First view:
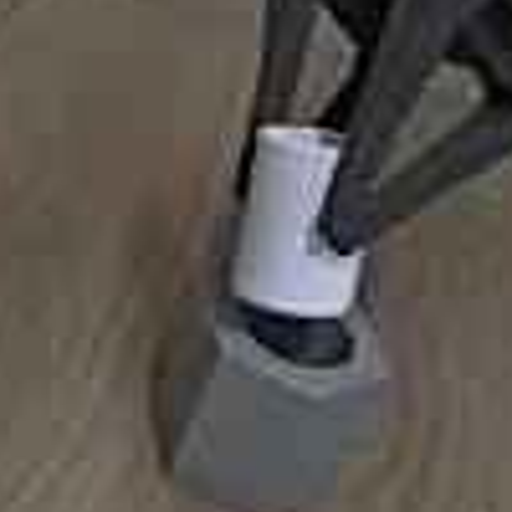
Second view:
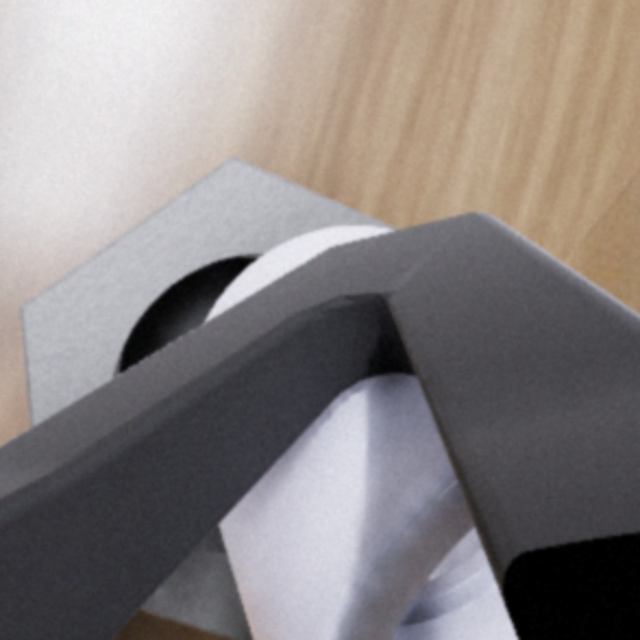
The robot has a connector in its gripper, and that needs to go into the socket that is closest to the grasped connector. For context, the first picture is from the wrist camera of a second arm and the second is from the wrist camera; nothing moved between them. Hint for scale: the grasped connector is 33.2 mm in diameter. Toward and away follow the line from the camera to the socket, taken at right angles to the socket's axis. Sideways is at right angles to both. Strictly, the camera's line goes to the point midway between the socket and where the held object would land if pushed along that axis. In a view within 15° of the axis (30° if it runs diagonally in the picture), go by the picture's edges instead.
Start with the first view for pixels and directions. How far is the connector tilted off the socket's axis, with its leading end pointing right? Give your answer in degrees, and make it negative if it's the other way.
11
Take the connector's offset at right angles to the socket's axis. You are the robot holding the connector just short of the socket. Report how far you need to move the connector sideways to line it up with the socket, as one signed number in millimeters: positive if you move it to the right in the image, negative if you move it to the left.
+4.9 mm
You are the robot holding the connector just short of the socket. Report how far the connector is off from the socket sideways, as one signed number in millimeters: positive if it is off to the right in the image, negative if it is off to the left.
-4.9 mm
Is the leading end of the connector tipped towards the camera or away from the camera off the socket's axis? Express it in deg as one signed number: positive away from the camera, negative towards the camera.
-14
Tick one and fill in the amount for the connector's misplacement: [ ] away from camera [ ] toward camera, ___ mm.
Toward camera, 6.6 mm
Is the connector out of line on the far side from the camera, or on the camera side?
On the camera side, 6.6 mm.
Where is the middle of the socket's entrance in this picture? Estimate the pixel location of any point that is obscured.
[296, 328]
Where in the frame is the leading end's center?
[290, 299]
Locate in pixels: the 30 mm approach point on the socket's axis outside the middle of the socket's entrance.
[336, 233]
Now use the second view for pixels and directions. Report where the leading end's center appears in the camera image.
[339, 370]
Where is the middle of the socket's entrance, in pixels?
[262, 400]
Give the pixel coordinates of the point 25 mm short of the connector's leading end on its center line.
[445, 501]
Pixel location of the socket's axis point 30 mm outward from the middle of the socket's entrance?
[312, 461]
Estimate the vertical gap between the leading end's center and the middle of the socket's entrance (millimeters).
10.9 mm
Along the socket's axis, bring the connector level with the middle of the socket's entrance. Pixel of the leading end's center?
[318, 359]
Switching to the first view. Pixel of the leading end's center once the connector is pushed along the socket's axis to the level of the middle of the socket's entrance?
[276, 333]
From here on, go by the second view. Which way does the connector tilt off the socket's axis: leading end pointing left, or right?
Left
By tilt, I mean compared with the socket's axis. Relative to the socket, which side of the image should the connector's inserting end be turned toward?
Right
